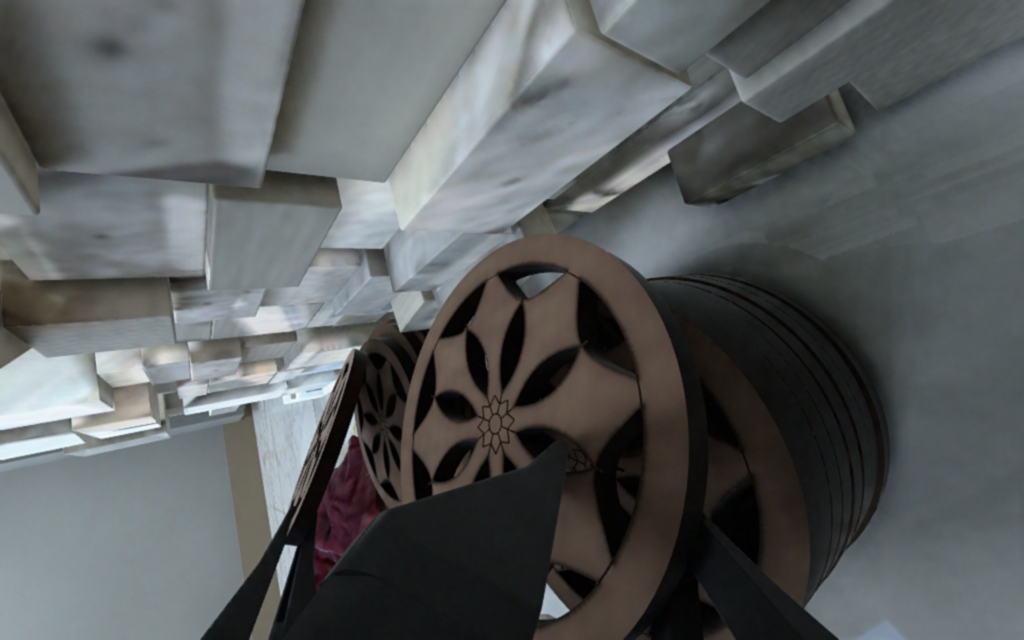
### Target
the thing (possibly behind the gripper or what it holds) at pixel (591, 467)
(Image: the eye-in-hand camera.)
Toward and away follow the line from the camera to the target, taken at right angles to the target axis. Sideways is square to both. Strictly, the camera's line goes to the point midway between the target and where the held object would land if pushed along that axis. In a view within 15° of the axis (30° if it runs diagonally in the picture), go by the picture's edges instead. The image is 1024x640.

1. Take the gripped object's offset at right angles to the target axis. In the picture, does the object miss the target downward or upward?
It misses upward in the picture.

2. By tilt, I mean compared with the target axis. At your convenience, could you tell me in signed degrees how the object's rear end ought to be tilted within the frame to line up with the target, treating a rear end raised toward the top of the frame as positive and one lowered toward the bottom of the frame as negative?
-16°

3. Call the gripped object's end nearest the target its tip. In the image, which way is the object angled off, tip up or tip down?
Tip down

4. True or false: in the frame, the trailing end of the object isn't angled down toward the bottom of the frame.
True

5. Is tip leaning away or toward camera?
away

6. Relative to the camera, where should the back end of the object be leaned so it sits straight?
Away from the camera

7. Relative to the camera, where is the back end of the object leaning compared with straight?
Toward the camera

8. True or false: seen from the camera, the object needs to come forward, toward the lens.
True

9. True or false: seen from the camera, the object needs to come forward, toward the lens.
True

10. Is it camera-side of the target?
No.
